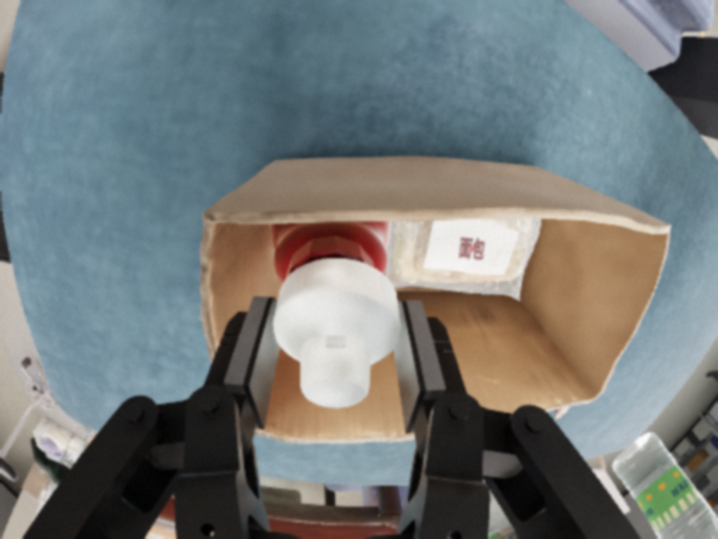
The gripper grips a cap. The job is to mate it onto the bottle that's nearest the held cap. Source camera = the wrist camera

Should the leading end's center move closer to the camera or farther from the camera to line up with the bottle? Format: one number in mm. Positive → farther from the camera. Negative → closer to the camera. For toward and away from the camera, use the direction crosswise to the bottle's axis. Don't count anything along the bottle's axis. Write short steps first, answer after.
Leading end at (337, 303), bottle at (331, 294)
Gap along the axis ≈ 6.3 mm
Pushed straight on, it lands at (337, 294)
Its miss has a component of 0.5 px farther from the camera
Scale that way ≈ 2.33 px/mm
Offset = 0.5 / 2.33 = 0.2 mm
Answer: -0.2

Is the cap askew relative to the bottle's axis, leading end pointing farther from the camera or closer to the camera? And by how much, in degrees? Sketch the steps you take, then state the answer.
Leading end at (337, 303)
30 mm back along its center line: (335, 377)
If it were straight, that would be at (341, 362)
The difference has a component of 17.5 px farther from the camera
At about 2.49 px/mm, that's 17.5 / 2.49 = 7.0 mm
Its tail end leans asin(7.0 / 30) = 13° that way, so its leading end points closer to the camera
Answer: closer, 13 deg

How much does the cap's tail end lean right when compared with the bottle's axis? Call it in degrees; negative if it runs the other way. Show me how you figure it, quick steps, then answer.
Leading end at (337, 303)
30 mm back along its center line: (335, 377)
If it were straight, that would be at (341, 362)
The difference has a component of 7.0 px left
At about 3.53 px/mm, that's 7.0 / 3.53 = 2.0 mm
Its tail end leans asin(2.0 / 30) = 4° that way, so its leading end points right
Answer: -4
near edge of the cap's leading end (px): (335, 257)
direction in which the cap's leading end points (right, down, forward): [-0.02, -0.65, 0.76]
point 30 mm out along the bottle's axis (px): (333, 347)
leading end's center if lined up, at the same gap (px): (331, 303)
